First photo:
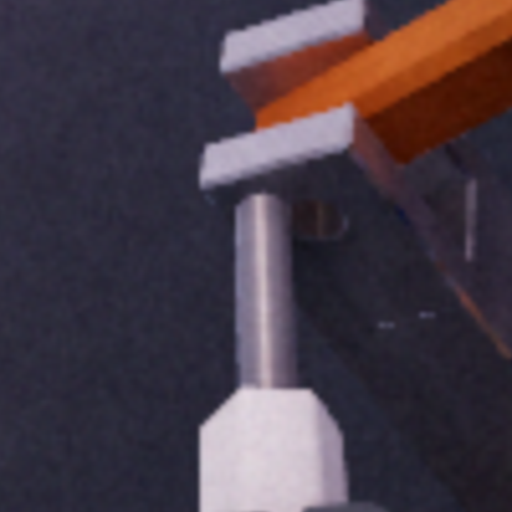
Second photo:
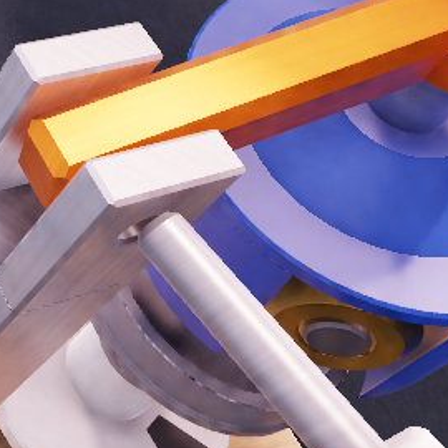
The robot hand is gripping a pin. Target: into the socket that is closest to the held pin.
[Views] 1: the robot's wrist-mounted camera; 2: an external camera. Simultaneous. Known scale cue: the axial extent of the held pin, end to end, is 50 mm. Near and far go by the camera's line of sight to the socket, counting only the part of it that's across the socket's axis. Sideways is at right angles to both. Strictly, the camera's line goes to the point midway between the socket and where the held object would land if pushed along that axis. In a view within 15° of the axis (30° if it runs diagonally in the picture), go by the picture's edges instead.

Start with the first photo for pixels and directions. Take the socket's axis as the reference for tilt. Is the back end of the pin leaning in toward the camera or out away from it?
toward
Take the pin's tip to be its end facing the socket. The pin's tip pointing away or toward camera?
away
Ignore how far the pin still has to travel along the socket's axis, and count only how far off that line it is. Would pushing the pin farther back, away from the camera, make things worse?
No
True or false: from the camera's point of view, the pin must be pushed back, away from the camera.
True
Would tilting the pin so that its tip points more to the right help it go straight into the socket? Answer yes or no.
yes
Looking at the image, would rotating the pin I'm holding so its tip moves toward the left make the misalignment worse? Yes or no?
Yes
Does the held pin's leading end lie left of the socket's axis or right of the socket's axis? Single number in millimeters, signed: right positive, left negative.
-6
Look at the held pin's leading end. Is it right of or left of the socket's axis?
Left
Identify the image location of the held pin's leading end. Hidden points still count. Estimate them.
(261, 207)
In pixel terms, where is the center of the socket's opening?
(314, 220)
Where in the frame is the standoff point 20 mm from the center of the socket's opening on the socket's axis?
(294, 385)
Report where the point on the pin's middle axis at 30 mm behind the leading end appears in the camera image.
(271, 447)
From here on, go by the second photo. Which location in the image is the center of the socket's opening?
(142, 227)
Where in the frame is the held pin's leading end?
(152, 223)
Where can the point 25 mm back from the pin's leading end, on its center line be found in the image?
(336, 434)
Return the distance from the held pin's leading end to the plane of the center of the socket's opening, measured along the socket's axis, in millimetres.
2 mm
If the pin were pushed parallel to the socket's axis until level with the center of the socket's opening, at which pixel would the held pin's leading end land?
(144, 209)
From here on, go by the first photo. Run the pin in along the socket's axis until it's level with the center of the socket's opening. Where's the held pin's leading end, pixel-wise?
(263, 194)
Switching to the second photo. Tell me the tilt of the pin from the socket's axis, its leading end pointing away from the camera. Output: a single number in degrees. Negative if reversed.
-6.2
